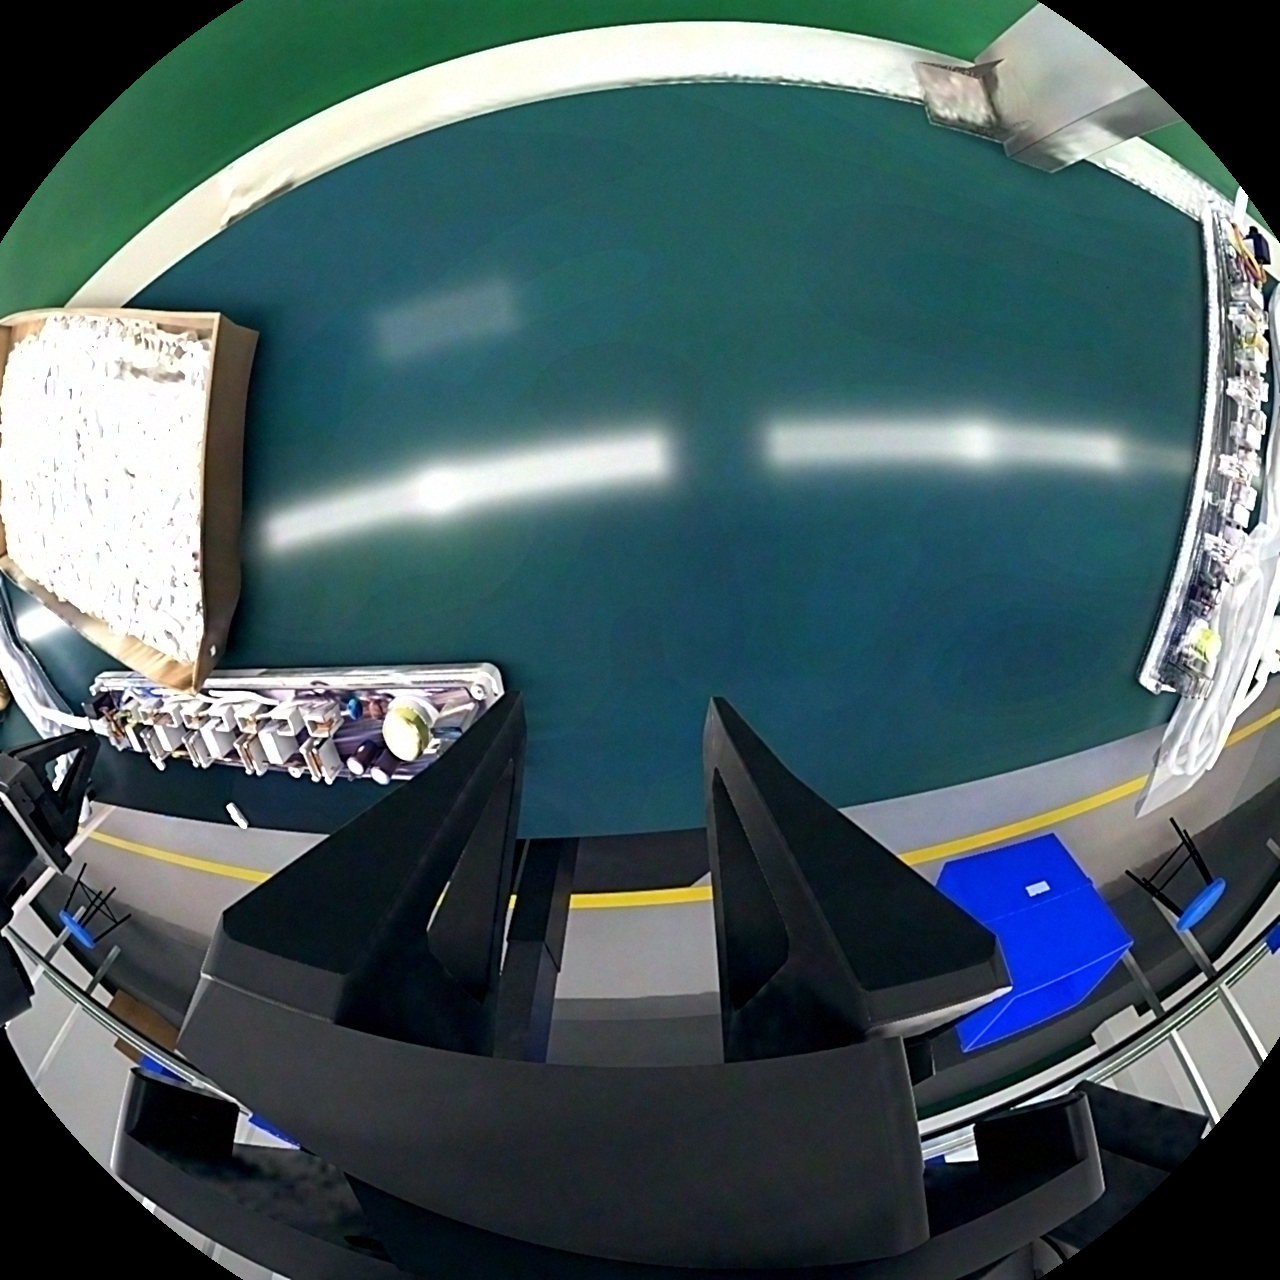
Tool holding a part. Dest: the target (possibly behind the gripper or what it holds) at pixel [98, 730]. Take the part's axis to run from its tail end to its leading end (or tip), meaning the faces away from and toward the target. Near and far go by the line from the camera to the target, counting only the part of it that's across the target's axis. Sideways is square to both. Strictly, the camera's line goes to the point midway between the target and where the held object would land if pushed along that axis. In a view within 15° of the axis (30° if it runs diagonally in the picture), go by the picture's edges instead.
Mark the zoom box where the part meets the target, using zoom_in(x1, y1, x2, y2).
zoom_in(40, 680, 140, 780)
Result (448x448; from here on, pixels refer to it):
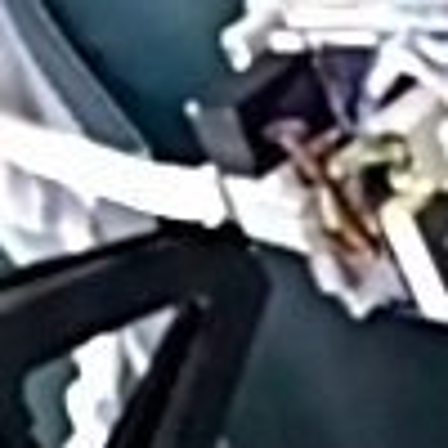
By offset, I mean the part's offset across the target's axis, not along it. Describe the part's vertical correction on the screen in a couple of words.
Move it down
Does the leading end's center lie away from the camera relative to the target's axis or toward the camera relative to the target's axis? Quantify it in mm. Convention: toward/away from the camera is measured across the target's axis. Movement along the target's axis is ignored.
Hard to tell from this view: probably between 5.0 mm toward and 5.0 mm away. A closer look or another angle would help.
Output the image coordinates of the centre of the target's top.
(264,226)
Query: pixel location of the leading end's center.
(234,221)
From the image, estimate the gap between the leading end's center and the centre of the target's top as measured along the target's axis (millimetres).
4.5
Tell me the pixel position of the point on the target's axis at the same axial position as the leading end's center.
(247,240)
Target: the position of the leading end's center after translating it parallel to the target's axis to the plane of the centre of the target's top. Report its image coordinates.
(251,207)
